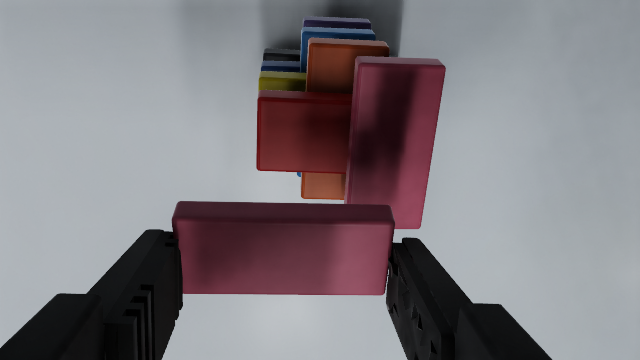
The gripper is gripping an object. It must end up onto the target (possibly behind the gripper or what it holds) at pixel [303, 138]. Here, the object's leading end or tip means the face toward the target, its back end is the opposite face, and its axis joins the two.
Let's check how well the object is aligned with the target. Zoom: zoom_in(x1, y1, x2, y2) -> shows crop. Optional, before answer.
zoom_in(150, 40, 430, 320)
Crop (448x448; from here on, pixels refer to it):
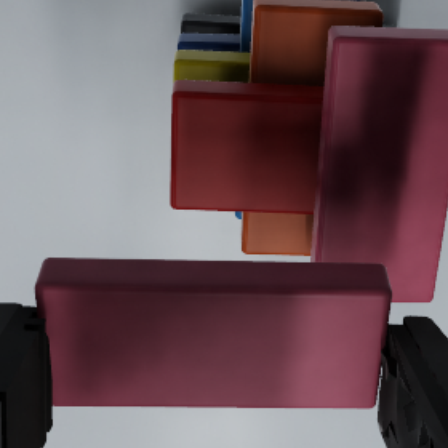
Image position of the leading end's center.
[215, 319]
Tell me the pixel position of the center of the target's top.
[245, 157]
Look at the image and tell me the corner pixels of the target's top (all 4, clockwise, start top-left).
[170, 90], [326, 98], [313, 217], [167, 212]
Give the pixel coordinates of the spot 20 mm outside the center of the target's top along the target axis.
[249, 218]
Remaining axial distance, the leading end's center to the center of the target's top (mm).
26.8 mm
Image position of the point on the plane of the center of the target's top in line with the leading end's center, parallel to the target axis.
[215, 222]
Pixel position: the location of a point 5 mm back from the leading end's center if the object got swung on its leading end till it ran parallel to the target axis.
[215, 341]
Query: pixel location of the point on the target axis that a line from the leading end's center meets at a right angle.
[251, 243]
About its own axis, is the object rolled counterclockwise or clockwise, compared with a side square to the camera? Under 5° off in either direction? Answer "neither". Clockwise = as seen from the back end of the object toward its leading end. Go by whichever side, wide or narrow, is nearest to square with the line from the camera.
neither
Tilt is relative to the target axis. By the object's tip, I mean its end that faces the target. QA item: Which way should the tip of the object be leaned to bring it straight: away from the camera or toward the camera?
The tip should be leaned 3.6° away from the camera.
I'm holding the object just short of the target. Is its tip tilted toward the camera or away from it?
Toward the camera.
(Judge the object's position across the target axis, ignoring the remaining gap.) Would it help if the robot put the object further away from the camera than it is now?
No
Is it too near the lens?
No
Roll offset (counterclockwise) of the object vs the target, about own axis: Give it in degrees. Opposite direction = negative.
+1.6
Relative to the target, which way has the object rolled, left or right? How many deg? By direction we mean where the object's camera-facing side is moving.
left, 1.6°
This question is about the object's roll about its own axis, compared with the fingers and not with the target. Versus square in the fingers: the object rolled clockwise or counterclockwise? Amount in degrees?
counterclockwise, 1.3°
